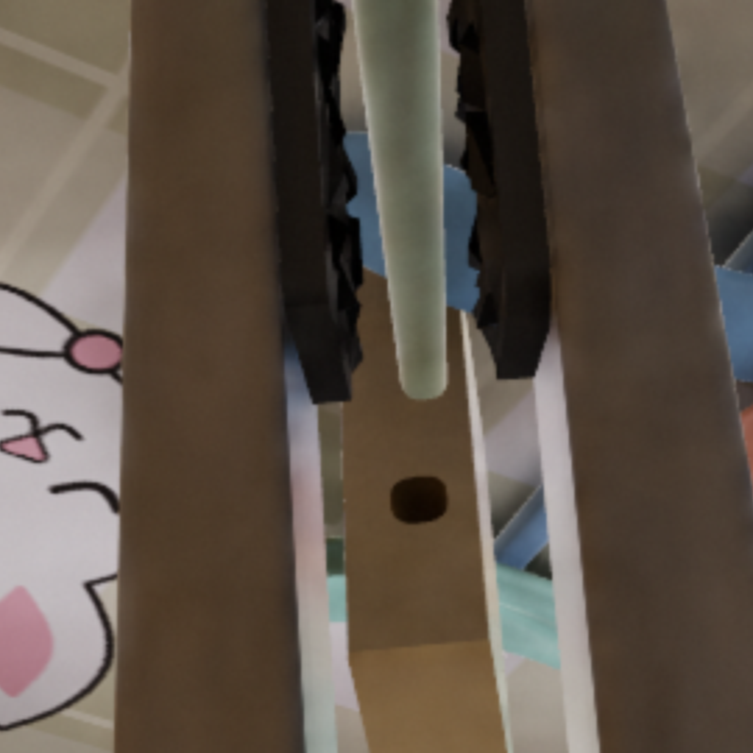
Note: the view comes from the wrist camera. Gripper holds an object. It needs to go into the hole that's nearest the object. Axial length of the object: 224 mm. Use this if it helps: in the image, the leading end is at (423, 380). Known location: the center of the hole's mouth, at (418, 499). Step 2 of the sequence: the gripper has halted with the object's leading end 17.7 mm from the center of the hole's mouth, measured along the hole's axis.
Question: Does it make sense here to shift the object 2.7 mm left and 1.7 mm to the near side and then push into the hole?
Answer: No. Swing the object's tail end 21 degrees to the far side, pivoting on its leading end. Then make that move, and push it straight in.
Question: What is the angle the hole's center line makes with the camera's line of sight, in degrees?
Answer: 38 degrees
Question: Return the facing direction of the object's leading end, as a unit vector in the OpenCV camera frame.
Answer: [0.08, 0.46, 0.88]
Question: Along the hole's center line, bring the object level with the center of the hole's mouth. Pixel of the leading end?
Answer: (440, 483)
